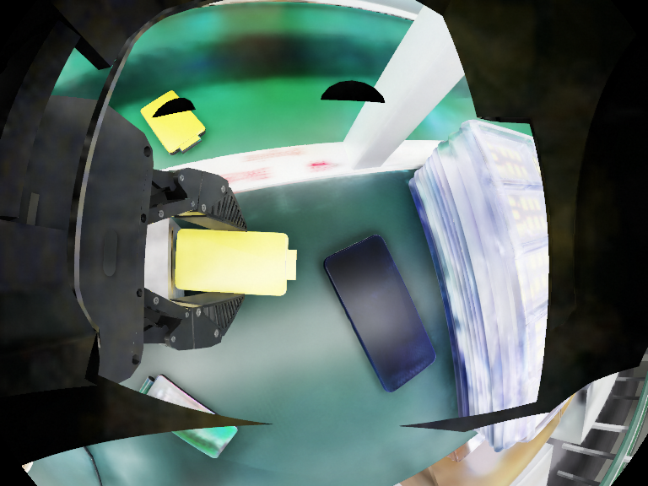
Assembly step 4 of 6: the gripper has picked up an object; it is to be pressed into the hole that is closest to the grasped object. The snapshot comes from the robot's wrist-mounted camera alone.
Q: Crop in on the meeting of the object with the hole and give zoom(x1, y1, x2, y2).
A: zoom(150, 170, 350, 370)
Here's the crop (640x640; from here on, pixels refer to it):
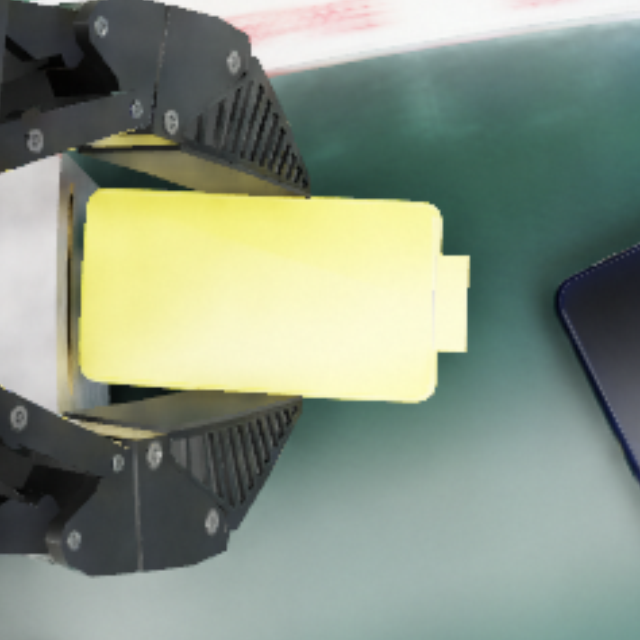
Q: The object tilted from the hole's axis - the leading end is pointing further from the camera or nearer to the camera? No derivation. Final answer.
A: further
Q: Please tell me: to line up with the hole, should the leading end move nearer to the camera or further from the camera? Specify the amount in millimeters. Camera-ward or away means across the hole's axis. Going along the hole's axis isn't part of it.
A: Unclear from this view: probably between 0.0 mm and 10.0 mm further. A closer look or another angle would help.
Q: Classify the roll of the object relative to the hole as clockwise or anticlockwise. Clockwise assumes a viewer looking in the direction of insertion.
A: anticlockwise
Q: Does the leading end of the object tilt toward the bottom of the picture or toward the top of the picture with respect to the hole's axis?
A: up
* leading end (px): x=81, y=283
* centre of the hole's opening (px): x=68, y=285
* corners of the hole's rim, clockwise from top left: x=69, y=192, x=73, y=195, x=72, y=382, x=68, y=382
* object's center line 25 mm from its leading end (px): x=168, y=289
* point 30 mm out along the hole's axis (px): x=173, y=280
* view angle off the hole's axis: 70.8°
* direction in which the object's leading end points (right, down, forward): [-0.99, -0.05, -0.15]
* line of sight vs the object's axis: 66.1°
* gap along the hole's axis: 5.0 mm
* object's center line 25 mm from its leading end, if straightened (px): x=170, y=279
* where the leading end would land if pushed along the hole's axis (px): x=64, y=284
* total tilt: 8.0°
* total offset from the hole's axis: 3.6 mm
